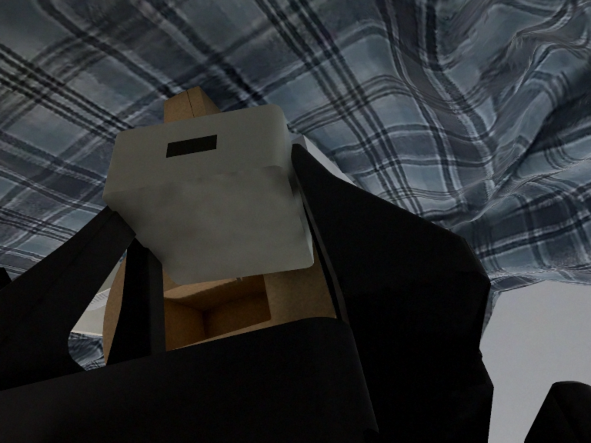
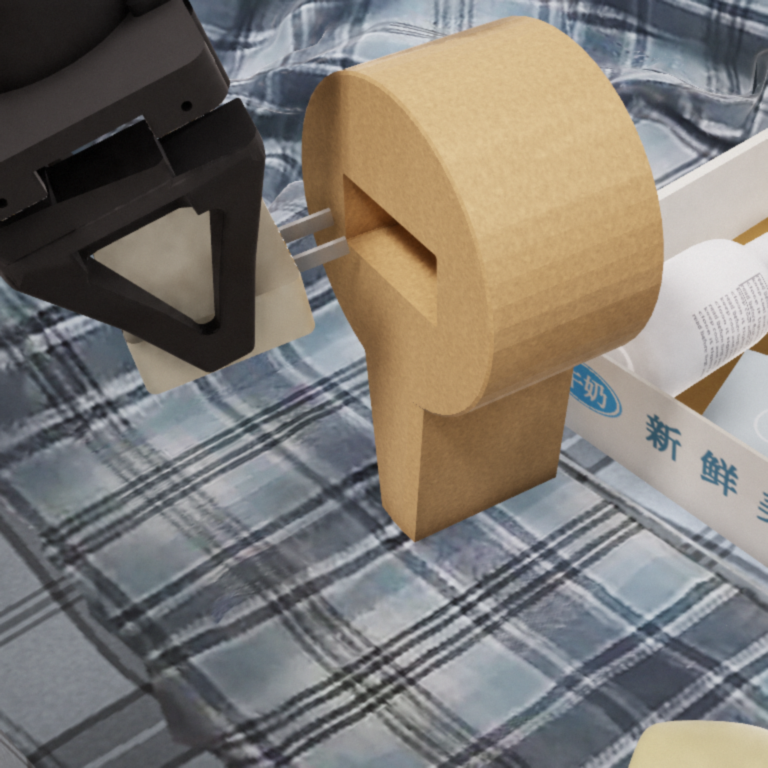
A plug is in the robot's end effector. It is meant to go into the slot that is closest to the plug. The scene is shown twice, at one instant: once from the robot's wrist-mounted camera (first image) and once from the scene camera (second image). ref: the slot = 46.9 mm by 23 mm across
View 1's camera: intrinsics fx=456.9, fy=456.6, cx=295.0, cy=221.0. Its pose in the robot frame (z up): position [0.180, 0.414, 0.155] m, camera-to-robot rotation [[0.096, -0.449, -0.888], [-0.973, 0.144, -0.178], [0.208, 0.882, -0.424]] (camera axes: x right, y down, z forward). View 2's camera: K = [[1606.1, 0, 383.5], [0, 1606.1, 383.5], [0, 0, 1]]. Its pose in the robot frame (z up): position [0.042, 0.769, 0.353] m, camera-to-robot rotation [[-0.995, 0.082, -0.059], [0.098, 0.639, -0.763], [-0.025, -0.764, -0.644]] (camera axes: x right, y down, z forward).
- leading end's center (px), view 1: [257, 272]
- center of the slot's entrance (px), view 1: [208, 306]
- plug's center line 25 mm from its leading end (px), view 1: [238, 235]
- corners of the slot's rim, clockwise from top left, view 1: [152, 295], [260, 259], [271, 319], [157, 354]
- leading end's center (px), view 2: [339, 230]
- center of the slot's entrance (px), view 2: [388, 248]
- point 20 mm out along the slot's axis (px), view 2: [324, 273]
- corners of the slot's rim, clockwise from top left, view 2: [342, 172], [436, 256], [436, 328], [346, 242]
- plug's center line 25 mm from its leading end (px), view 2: [255, 263]
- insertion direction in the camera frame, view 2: [0.85, -0.35, 0.39]
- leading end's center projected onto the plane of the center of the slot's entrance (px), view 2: [347, 227]
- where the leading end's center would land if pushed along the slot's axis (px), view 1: [260, 273]
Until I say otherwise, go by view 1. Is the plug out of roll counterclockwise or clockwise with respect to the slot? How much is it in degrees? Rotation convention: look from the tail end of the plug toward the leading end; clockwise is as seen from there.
6° clockwise
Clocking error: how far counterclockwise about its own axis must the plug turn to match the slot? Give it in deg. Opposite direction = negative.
6
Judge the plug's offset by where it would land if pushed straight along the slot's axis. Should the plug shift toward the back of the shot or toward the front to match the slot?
Toward the back
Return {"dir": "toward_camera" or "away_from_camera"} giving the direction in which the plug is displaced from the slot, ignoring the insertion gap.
{"dir": "toward_camera"}
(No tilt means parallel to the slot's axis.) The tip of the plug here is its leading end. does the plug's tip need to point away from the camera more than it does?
no
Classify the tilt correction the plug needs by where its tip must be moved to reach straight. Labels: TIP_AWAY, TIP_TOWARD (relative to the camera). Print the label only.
TIP_TOWARD
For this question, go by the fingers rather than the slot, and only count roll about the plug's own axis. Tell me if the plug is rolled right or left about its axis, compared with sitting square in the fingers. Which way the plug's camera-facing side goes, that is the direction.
left
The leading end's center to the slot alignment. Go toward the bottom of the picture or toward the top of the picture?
down
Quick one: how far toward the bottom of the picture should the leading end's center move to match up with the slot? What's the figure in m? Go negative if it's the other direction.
0.0186
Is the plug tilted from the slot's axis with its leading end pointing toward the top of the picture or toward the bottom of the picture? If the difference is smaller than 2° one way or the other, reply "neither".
down
